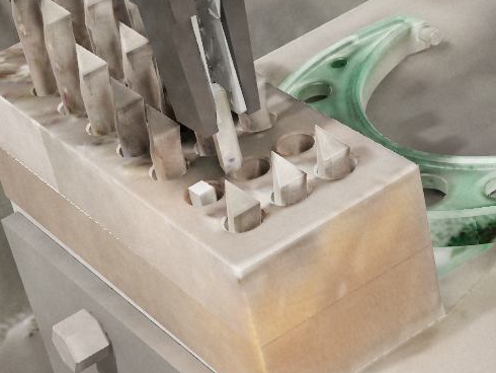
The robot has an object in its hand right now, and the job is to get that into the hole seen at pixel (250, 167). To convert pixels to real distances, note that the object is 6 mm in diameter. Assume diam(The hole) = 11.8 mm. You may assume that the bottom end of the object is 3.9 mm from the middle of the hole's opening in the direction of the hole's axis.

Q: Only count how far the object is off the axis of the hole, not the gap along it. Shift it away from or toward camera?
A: Away

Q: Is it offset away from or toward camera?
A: Toward

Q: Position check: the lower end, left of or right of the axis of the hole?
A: Left

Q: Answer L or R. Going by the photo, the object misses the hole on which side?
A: L

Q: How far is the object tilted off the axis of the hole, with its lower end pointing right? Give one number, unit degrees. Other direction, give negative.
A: 0

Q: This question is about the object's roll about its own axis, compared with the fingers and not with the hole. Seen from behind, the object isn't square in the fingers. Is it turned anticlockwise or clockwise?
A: clockwise

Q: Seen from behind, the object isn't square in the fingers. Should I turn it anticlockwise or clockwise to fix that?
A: anticlockwise

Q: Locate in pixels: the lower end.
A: (232, 166)

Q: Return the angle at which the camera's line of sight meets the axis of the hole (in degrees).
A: 58 degrees

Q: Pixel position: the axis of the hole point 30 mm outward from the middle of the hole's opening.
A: (230, 82)

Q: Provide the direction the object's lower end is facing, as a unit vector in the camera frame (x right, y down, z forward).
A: [0.23, 0.84, 0.50]

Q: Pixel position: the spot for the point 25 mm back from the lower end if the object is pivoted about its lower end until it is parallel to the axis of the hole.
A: (214, 94)

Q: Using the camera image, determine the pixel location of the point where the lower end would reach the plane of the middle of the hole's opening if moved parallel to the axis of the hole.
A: (235, 177)

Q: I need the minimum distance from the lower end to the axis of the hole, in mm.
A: 6.1 mm
